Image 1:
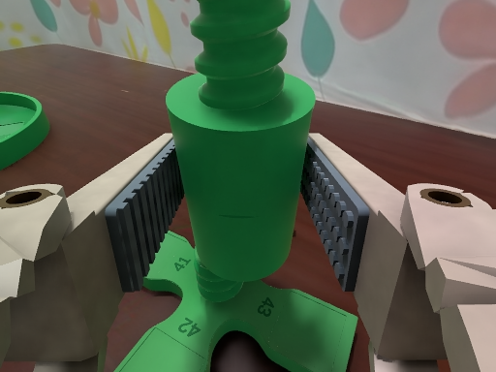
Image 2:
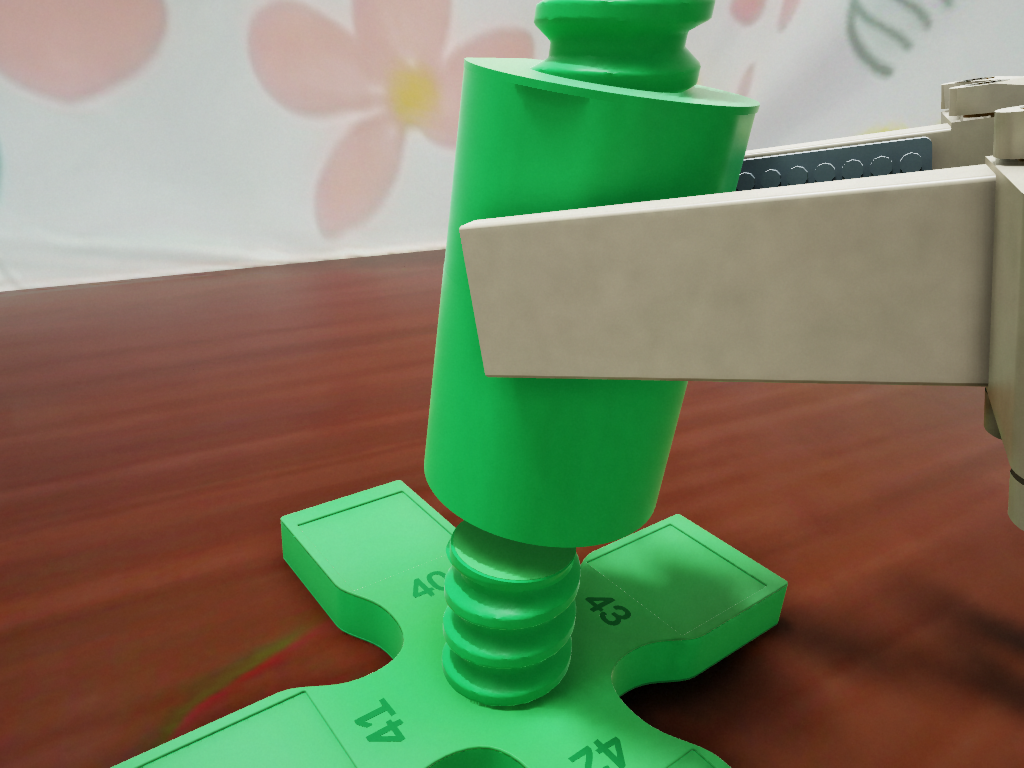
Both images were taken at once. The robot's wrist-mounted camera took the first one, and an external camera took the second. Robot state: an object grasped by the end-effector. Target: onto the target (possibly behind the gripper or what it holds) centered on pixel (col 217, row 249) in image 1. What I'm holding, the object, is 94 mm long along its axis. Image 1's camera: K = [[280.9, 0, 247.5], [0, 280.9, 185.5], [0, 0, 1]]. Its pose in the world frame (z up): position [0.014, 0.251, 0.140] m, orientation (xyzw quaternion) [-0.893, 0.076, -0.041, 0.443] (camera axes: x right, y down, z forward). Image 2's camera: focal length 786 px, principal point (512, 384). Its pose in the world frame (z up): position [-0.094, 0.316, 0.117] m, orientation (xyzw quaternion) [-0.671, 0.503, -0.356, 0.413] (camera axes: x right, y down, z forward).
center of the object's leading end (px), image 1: (243, 238)
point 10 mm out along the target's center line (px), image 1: (216, 234)
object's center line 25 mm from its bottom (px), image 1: (242, 198)
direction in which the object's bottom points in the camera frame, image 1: [0.00, 0.74, 0.67]
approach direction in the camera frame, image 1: [-0.01, 0.80, 0.60]
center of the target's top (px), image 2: (513, 541)
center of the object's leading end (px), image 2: (540, 473)
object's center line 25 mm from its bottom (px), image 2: (563, 346)
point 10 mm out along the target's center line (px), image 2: (516, 491)
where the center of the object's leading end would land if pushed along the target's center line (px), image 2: (537, 507)
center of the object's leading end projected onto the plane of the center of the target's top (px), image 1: (243, 249)
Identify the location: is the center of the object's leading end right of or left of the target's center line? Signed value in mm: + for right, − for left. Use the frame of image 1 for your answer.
12.0
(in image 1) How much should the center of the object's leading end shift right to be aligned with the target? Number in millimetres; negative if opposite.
-12.0
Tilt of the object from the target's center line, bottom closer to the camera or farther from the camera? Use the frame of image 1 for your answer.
farther
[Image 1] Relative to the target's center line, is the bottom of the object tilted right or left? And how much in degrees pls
1° right
